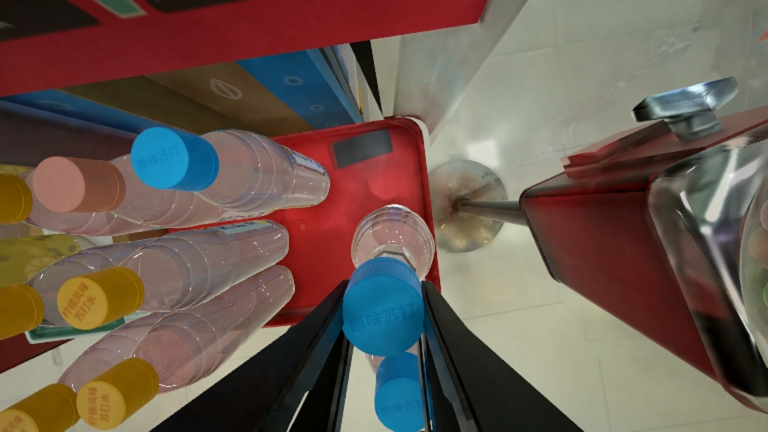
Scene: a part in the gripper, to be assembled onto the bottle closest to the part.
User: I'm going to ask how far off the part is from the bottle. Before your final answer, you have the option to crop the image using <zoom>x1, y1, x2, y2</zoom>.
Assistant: <zoom>300, 220, 440, 360</zoom>
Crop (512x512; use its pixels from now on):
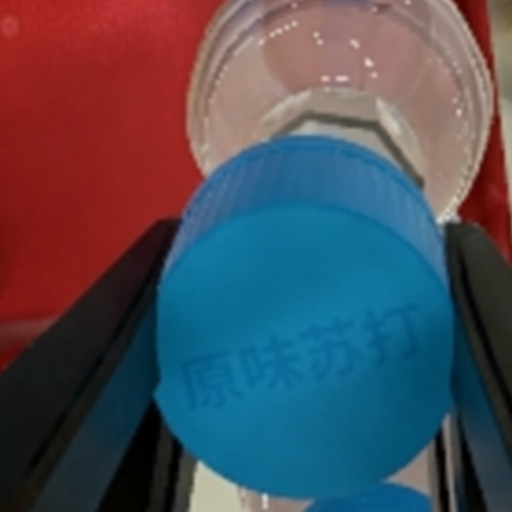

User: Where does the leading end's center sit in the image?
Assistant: (308, 266)

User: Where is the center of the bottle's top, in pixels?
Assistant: (329, 204)

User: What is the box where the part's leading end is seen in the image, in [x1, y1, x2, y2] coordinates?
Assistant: [174, 134, 445, 394]

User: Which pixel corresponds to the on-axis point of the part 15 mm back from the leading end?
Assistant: (304, 333)

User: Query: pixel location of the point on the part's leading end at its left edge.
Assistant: (173, 251)

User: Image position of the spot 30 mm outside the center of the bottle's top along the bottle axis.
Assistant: (320, 302)

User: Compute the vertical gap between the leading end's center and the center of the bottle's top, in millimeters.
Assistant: 16 mm

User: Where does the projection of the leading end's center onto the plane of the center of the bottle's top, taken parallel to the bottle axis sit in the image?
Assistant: (315, 220)

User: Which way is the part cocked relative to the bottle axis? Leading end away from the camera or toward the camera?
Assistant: Toward

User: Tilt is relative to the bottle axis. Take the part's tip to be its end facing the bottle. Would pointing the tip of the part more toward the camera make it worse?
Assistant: Yes

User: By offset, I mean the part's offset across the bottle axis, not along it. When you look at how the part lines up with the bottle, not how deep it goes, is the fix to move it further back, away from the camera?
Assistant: No

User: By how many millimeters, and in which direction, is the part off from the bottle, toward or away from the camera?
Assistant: 2 mm away from the camera
